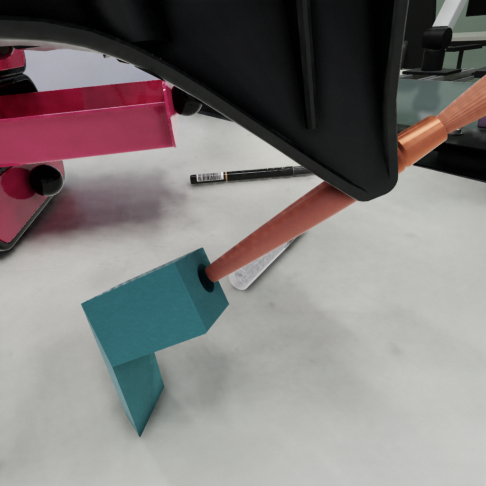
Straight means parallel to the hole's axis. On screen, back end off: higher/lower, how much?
Higher, 10°
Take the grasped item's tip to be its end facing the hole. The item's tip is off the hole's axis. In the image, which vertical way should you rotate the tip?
Up
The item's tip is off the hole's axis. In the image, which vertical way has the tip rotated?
Down
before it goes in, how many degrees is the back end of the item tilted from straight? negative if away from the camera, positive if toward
-5°
